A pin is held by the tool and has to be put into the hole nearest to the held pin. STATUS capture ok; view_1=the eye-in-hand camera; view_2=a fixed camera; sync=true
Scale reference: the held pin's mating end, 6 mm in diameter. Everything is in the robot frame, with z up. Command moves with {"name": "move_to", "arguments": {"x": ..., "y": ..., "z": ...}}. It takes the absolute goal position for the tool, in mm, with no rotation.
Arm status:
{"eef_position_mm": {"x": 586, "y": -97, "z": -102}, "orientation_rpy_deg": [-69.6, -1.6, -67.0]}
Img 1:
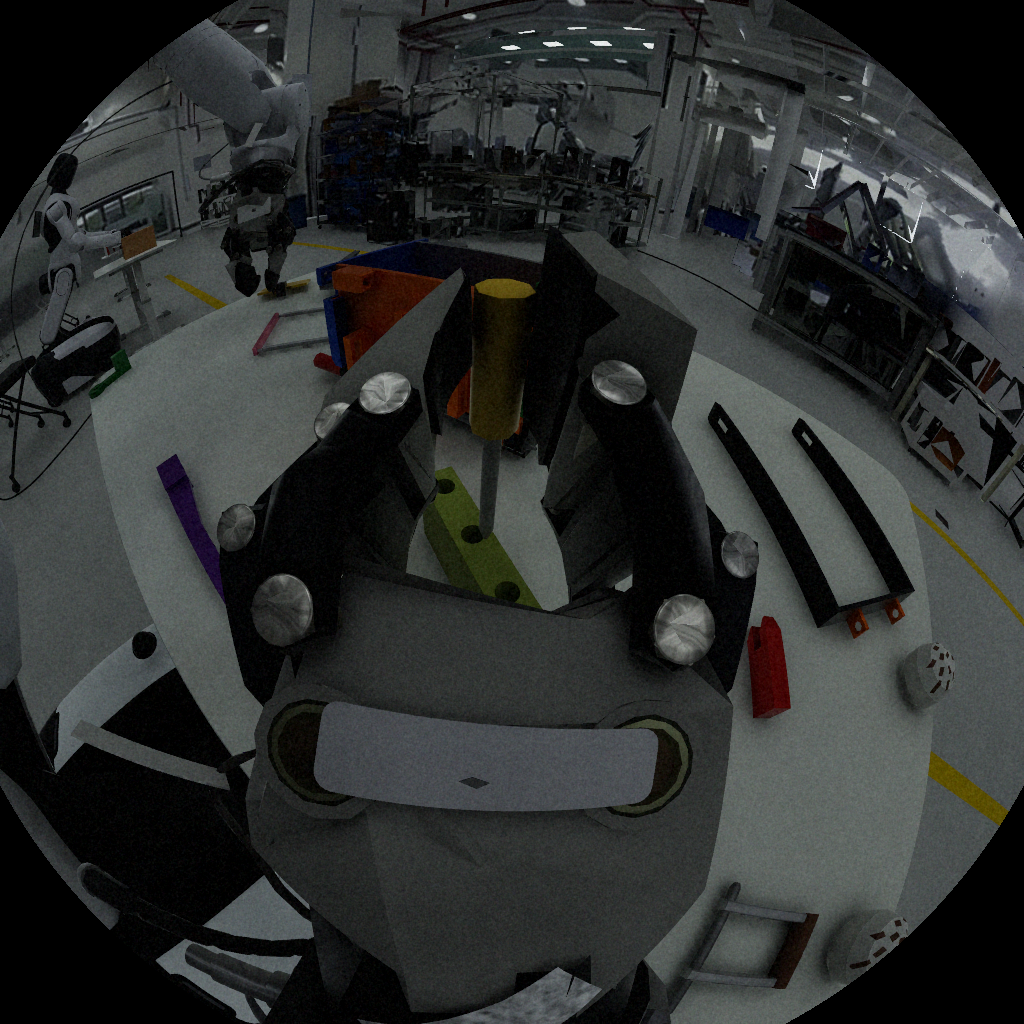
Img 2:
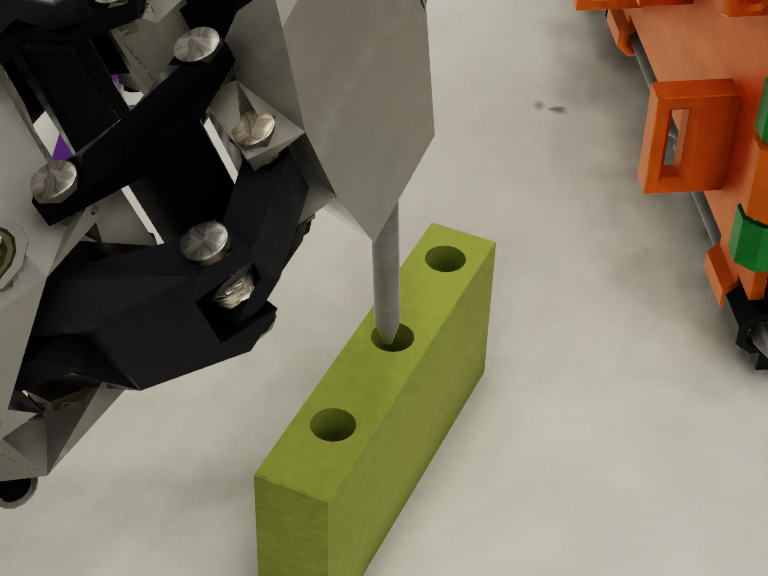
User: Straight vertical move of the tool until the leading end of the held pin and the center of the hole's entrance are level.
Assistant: {"name": "move_to", "arguments": {"x": 586, "y": -97, "z": -108}}

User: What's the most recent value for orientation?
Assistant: [-69.6, -1.6, -67.0]
